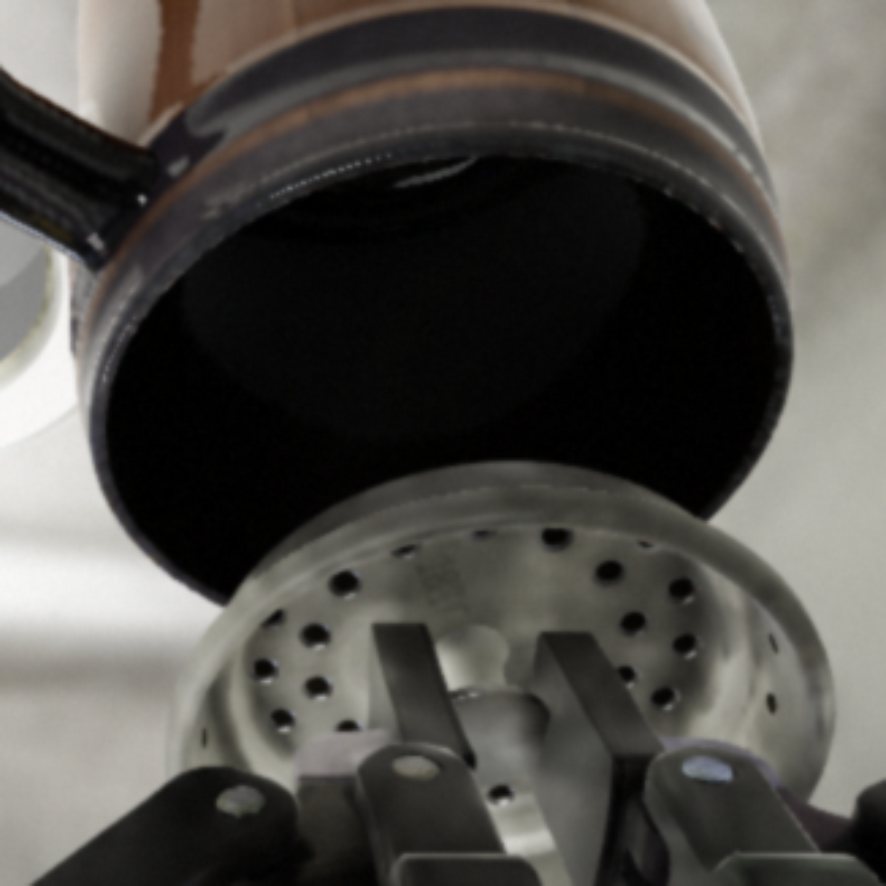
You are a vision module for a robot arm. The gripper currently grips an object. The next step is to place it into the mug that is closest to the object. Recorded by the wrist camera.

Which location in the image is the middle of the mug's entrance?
x=437, y=447
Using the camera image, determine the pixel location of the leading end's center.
x=471, y=652
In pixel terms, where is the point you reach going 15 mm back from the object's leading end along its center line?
x=484, y=730
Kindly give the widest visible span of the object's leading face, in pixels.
464
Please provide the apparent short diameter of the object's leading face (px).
341
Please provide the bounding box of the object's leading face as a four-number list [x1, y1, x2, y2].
[244, 459, 706, 804]
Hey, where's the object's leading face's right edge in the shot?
x=707, y=614
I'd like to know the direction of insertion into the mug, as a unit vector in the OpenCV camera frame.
[-0.05, -0.85, 0.53]
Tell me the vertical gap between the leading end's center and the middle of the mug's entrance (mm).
10.2
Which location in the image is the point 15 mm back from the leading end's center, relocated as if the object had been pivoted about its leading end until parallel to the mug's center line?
x=487, y=748
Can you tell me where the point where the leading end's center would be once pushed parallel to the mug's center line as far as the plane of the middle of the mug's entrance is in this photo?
x=461, y=592
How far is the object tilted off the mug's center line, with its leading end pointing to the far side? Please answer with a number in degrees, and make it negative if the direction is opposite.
+16
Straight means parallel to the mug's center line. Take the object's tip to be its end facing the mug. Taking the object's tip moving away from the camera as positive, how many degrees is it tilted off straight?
16°
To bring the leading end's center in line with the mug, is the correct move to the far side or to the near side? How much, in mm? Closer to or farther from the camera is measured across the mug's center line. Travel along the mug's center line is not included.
31.7 mm to the near side
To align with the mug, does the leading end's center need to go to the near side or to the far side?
Near side
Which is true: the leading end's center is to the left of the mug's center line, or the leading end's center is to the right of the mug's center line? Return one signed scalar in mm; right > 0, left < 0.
0.0
